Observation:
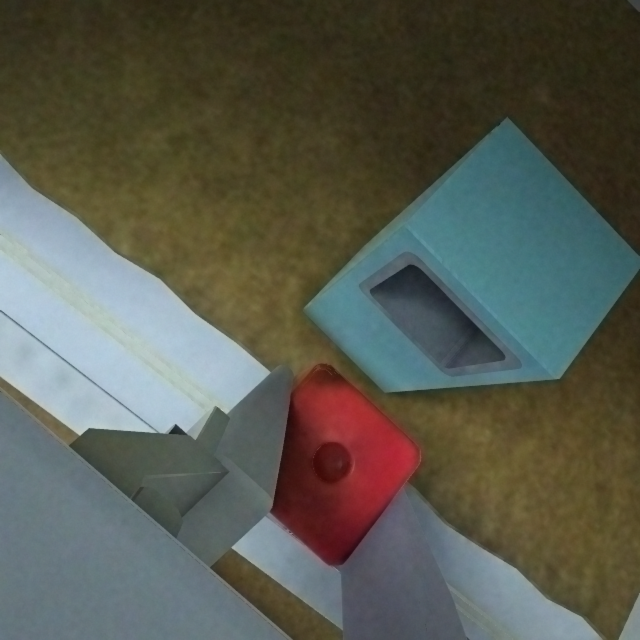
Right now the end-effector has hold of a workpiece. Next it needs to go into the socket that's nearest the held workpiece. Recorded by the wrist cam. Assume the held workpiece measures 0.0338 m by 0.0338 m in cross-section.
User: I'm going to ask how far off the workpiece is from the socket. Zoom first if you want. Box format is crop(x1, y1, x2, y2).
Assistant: crop(210, 190, 560, 540)
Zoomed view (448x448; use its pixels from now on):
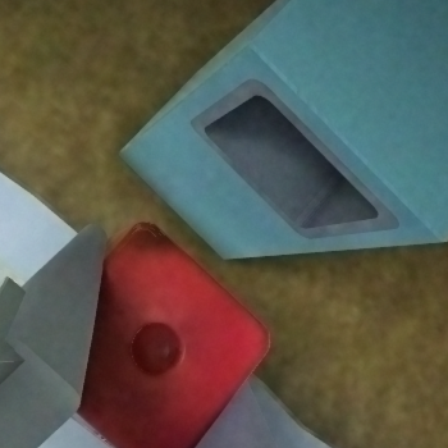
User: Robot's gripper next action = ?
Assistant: It's lined up and straight, so slide it straight in.
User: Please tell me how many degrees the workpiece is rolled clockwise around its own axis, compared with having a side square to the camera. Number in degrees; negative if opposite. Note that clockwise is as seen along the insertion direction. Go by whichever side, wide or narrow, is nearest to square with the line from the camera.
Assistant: 12.0
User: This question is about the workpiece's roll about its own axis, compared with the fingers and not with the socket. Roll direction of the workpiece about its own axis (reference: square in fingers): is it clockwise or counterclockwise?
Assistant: counterclockwise
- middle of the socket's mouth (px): (283, 168)
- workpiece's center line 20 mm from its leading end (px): (125, 354)
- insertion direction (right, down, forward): [0.66, -0.69, 0.29]
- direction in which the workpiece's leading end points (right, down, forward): [0.65, -0.71, 0.28]
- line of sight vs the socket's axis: 65.6°
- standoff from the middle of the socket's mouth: 32 mm
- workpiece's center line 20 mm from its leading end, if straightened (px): (124, 353)
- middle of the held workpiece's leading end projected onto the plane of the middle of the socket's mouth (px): (283, 168)
